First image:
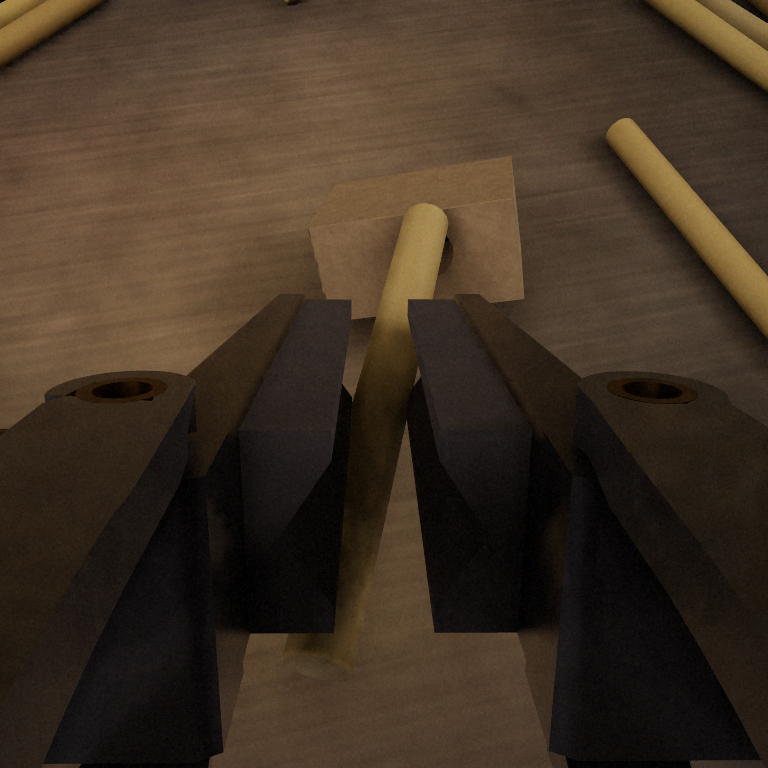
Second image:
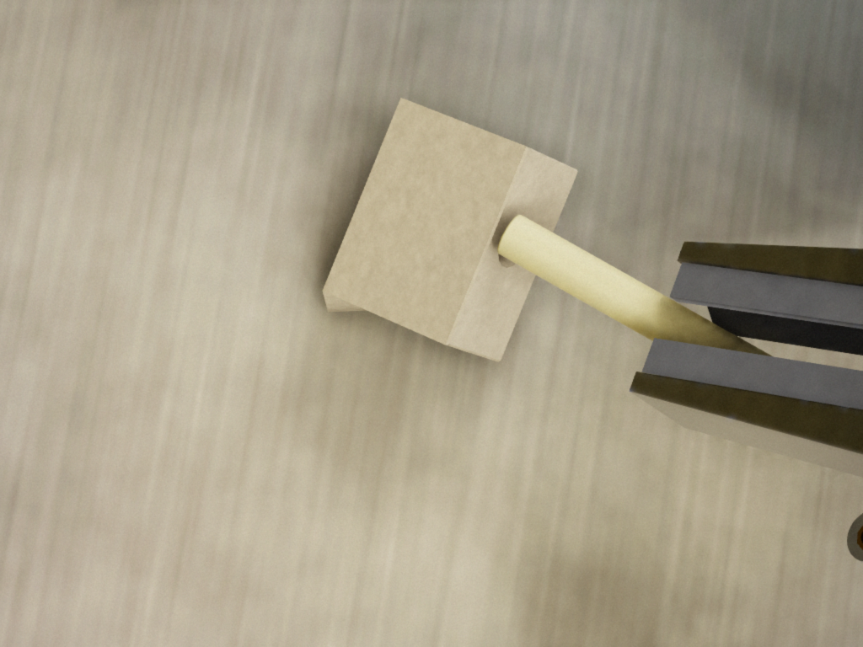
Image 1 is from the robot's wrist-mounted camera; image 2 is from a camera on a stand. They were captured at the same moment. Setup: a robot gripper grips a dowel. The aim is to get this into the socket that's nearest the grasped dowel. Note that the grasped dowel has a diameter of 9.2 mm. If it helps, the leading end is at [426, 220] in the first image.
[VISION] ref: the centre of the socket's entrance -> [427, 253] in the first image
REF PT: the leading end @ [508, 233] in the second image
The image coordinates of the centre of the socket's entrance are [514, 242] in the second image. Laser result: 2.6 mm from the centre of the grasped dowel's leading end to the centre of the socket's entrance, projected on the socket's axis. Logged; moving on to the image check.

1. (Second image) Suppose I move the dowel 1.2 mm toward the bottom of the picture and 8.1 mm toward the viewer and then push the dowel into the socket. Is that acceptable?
Not yet. That move goes the wrong way. Swing the dowel's rear end 7.0° toward the top of the picture and 17.8° toward the viewer, pivoting on its leading end. Move the dowel 1.2 mm toward the bottom of the picture and 8.1 mm away from the viewer. Then slide it straight in.
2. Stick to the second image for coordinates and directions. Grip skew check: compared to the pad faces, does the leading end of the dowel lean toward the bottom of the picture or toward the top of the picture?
up
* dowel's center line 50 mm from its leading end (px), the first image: [380, 408]
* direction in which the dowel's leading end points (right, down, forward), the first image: [0.19, -0.76, 0.63]
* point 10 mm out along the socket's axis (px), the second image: [553, 258]
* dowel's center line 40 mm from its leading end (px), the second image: [675, 327]
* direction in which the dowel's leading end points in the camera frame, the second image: [-0.84, -0.49, 0.23]
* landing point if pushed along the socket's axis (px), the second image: [498, 229]
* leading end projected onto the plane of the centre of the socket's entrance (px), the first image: [427, 216]
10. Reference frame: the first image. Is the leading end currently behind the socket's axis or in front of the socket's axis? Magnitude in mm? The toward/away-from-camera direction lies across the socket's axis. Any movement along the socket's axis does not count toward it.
in front, 7.9 mm
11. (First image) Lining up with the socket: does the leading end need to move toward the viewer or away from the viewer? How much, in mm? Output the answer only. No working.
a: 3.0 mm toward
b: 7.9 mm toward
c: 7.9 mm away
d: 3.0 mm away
c
